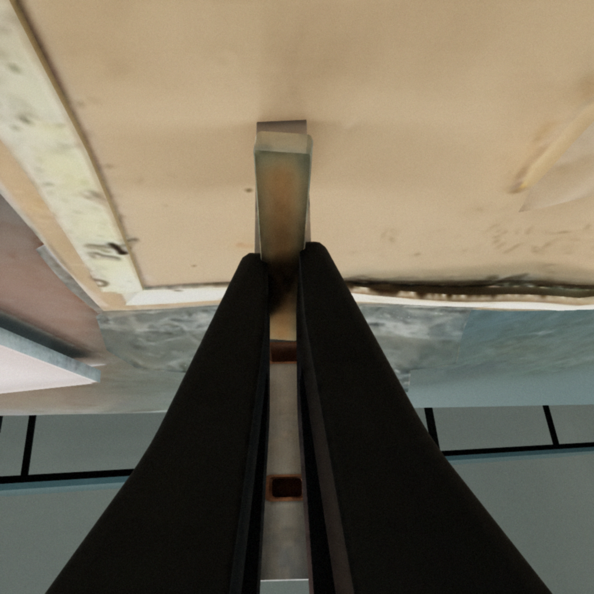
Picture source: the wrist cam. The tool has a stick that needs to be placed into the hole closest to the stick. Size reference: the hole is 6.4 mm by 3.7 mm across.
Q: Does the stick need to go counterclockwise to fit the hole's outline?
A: Yes

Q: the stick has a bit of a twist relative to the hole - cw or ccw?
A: cw

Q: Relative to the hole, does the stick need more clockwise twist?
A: No.

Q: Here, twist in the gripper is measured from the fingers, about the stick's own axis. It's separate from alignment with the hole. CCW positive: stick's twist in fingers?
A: -5°

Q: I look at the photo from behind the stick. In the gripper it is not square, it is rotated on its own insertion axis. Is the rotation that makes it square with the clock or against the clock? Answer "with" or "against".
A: against

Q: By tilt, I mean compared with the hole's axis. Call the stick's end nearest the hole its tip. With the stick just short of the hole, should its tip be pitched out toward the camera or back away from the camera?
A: Back away from the camera

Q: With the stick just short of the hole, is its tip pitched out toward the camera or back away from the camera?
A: Out toward the camera
